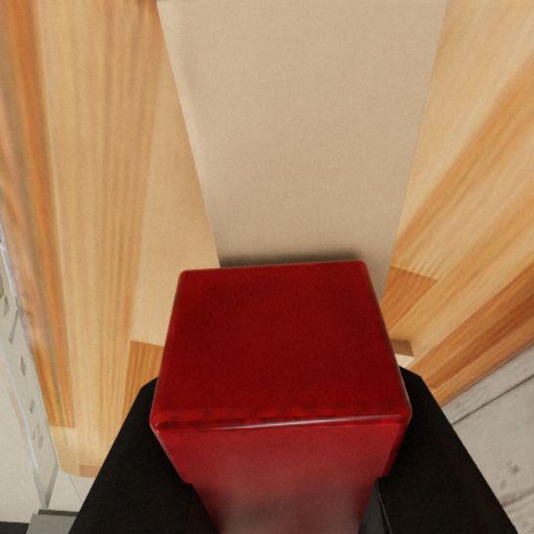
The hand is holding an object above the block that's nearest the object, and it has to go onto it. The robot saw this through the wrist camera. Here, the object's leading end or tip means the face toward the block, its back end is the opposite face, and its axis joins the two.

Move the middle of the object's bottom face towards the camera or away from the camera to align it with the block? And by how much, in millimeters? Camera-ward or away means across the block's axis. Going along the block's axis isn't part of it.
Towards, 31.0 mm
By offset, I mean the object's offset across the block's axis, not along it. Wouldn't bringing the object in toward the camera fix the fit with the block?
Yes
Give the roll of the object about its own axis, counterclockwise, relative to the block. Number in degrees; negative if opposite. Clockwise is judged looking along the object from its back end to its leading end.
-1
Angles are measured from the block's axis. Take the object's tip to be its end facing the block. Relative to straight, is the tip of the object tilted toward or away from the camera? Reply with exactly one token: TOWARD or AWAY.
AWAY
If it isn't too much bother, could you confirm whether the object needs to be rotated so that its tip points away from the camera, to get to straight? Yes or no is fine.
No
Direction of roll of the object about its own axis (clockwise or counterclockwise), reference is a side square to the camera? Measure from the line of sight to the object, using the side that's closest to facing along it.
Counterclockwise
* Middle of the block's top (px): (304, 243)
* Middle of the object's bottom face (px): (280, 378)
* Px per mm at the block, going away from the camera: 5.2
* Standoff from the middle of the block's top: 5.1 mm
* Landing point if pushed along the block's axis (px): (280, 359)
